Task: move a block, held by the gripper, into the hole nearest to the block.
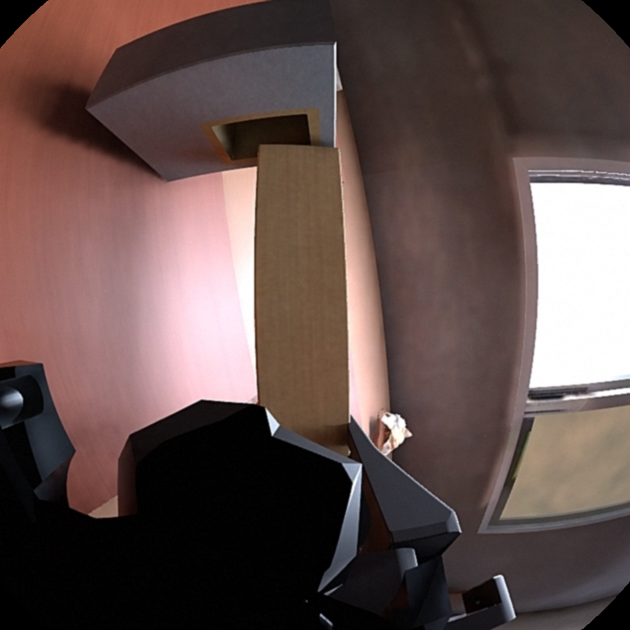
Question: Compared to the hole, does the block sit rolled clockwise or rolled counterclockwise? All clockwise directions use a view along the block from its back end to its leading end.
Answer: clockwise
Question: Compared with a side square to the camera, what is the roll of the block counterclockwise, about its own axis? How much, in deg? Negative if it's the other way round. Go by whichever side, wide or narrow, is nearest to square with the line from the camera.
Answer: -6
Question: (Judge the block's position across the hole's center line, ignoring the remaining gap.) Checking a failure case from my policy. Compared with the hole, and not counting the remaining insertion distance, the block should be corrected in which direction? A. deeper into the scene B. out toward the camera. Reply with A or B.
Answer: B
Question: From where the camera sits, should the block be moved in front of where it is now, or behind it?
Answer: in front
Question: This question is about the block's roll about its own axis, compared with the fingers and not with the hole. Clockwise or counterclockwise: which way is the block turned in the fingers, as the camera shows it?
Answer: clockwise
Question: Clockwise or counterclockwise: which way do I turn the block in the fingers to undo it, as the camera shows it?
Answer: counterclockwise
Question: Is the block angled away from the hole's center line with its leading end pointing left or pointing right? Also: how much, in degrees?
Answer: 0°
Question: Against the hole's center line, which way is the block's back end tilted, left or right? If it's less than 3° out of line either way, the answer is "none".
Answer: none
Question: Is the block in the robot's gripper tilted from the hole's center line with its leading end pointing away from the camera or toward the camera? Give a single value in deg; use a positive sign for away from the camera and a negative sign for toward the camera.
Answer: 0
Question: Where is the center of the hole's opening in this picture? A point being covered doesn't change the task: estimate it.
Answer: (264, 138)
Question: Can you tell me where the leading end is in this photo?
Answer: (296, 159)
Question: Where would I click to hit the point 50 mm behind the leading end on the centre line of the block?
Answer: (297, 251)
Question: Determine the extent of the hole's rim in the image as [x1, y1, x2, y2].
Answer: [210, 113, 311, 160]
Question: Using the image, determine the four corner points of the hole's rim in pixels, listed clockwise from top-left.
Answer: (210, 126), (307, 113), (311, 152), (231, 160)
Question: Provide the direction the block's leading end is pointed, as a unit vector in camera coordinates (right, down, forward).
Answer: [-0.03, -1.00, 0.03]
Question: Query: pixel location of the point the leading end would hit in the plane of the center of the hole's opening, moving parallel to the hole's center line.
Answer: (296, 157)
